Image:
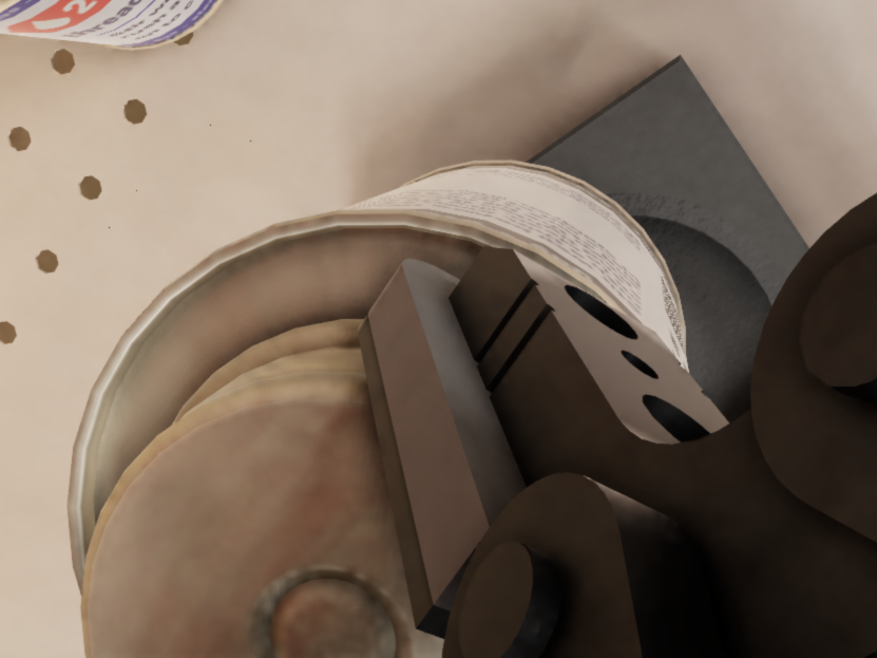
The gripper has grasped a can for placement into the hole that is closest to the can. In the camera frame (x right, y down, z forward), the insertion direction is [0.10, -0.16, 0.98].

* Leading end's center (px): (499, 344)
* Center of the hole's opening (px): (631, 364)
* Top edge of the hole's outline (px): (633, 215)
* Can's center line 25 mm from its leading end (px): (476, 385)
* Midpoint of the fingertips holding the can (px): (337, 585)
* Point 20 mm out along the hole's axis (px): (631, 388)
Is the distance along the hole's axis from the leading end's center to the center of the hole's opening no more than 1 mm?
No
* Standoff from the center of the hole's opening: 59.9 mm
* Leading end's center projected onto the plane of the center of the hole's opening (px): (532, 282)
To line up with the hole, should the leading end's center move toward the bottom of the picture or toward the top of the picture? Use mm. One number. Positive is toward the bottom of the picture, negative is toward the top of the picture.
19.5
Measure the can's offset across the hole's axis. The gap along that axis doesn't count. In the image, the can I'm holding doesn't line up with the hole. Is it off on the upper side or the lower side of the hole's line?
upper
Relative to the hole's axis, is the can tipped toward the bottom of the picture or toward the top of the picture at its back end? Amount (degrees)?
0 deg
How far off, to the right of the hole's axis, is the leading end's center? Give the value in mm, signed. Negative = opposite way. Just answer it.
-23.7
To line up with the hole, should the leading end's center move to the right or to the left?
Right
